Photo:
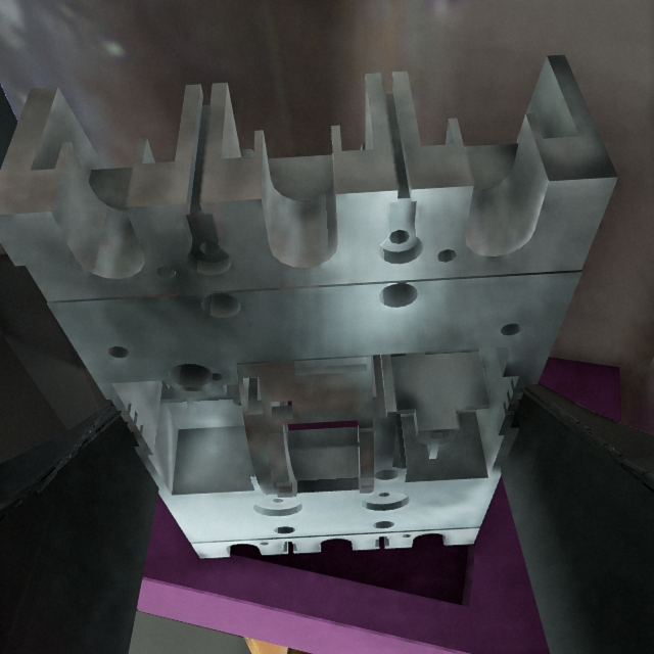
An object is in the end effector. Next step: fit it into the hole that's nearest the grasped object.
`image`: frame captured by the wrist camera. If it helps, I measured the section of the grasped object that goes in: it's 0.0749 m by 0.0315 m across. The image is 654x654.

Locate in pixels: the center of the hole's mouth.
x=338, y=516
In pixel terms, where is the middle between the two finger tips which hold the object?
x=323, y=365
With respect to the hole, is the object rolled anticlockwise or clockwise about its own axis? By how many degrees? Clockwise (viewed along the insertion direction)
16 deg anticlockwise
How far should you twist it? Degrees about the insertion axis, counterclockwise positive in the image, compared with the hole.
-16
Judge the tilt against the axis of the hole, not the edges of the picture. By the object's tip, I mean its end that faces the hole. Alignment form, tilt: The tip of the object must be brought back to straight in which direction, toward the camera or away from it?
The tip must be brought back 4° toward the camera.
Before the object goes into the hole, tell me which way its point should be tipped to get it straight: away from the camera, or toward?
Toward
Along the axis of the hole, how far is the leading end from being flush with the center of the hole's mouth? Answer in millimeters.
3 mm
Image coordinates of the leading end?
x=334, y=497
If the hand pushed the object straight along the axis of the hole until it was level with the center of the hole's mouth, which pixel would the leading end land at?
x=334, y=501
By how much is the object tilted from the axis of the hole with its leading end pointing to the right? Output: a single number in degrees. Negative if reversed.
0
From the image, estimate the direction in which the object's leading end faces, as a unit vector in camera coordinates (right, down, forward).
[0.05, 0.59, 0.81]
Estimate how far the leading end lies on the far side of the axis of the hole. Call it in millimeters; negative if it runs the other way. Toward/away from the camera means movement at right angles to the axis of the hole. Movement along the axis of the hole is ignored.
5
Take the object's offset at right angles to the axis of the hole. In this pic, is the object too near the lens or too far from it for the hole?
Too far
